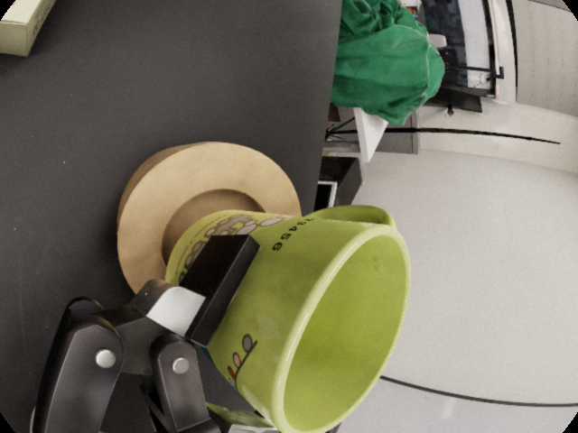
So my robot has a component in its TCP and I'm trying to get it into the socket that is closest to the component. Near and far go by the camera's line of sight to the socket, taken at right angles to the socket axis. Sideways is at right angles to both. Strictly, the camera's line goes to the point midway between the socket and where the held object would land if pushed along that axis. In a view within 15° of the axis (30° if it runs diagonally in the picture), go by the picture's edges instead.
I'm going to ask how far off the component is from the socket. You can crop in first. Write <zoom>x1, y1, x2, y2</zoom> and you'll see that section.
<zoom>110, 83, 460, 433</zoom>
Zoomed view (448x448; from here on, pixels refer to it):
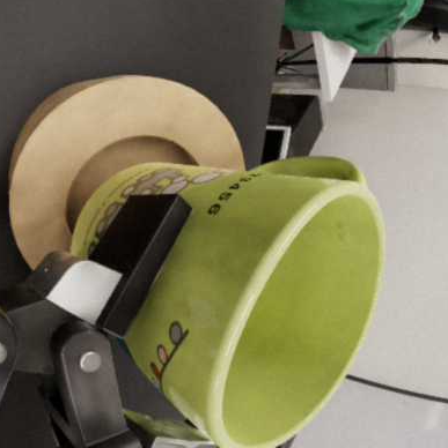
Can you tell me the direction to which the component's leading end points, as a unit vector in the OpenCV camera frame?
[-0.68, -0.08, 0.73]
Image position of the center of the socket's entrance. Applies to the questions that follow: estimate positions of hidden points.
[140, 209]
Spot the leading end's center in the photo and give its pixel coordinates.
[153, 248]
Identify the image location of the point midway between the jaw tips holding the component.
[253, 245]
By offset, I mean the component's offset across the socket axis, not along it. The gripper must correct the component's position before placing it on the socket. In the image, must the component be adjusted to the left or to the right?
To the right
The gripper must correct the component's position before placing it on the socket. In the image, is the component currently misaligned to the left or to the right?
To the left
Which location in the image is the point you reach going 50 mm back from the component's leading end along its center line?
[220, 284]
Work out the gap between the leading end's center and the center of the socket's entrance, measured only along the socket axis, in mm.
31.8 mm
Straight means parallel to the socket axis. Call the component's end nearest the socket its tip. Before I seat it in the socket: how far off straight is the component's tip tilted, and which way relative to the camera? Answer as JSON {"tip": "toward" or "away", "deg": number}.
{"tip": "away", "deg": 7}
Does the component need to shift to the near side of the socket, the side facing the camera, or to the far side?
near
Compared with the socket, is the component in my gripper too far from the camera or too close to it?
It's too far from the camera.
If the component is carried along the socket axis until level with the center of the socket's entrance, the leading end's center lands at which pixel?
[133, 219]
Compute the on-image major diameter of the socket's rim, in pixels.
147 px
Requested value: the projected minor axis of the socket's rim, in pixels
128 px
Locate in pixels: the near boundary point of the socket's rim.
[101, 148]
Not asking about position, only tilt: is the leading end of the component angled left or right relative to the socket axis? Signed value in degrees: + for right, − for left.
-15
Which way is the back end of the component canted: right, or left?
It's canted right.
